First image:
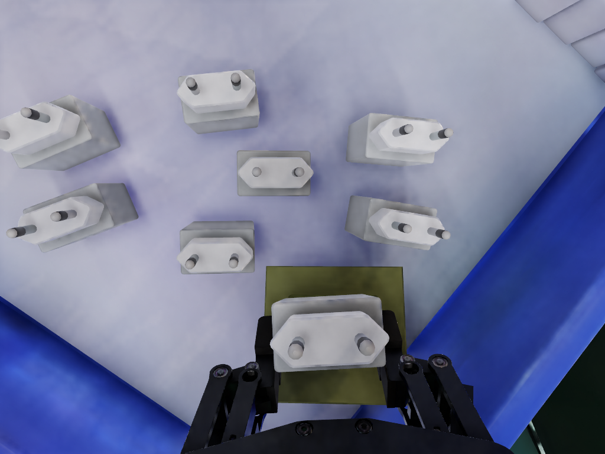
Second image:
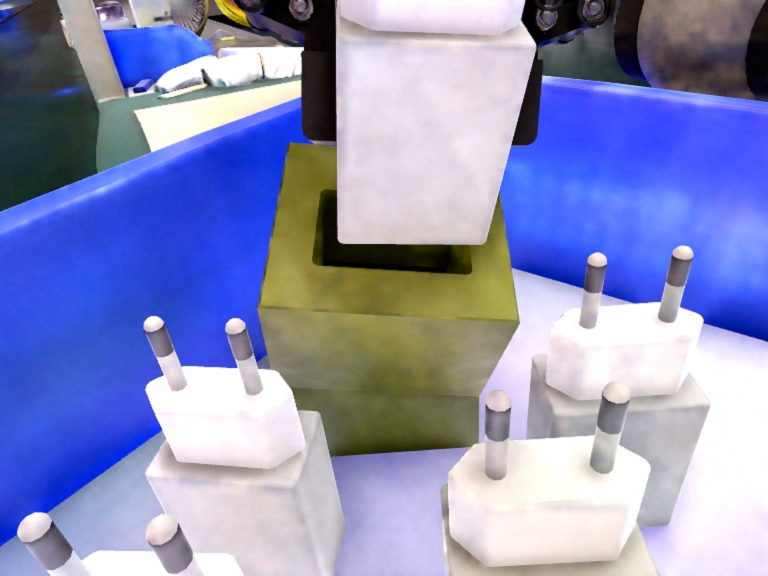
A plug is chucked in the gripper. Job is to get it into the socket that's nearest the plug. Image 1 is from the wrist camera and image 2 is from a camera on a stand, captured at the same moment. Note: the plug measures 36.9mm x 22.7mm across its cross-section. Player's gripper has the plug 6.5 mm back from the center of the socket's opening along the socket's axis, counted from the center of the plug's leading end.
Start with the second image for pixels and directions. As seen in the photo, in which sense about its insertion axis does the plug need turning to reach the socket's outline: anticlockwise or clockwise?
clockwise
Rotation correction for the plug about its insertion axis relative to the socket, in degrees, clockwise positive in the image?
+4
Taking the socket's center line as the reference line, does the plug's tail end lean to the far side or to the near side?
Far side
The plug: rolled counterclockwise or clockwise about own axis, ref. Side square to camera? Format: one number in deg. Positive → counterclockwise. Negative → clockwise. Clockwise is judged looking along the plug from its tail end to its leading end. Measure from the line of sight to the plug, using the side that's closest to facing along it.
9
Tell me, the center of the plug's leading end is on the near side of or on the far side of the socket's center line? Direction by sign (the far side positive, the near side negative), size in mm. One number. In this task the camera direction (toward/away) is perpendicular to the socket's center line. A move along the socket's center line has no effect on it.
-0.5
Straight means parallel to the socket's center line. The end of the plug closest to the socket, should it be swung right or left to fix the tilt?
It should be swung left.
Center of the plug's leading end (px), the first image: (325, 322)
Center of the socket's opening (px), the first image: (333, 325)
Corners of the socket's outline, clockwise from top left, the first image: (288, 294), (378, 295), (380, 357), (286, 356)
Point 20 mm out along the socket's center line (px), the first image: (333, 322)
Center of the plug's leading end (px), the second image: (408, 216)
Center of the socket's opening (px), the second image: (393, 229)
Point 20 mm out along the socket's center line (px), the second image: (400, 174)
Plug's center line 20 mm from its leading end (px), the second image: (416, 149)
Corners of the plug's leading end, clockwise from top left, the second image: (338, 190), (470, 191), (486, 246), (337, 245)
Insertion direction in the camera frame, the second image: [-0.08, 0.57, 0.82]
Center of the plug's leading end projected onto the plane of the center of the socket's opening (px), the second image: (406, 233)
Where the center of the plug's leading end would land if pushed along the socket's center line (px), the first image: (325, 323)
